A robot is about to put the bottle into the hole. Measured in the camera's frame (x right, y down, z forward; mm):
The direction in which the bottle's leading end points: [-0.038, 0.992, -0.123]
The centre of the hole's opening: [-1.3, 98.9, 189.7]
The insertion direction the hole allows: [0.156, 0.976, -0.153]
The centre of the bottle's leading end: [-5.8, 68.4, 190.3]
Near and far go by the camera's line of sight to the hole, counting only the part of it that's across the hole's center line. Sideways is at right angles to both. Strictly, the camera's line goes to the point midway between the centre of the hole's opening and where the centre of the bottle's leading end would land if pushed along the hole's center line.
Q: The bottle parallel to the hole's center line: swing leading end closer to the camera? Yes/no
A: yes

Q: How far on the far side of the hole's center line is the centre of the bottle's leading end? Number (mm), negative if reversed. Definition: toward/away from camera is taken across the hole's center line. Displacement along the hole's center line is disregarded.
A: -4

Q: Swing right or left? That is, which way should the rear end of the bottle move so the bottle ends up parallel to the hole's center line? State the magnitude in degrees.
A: left, 11 deg
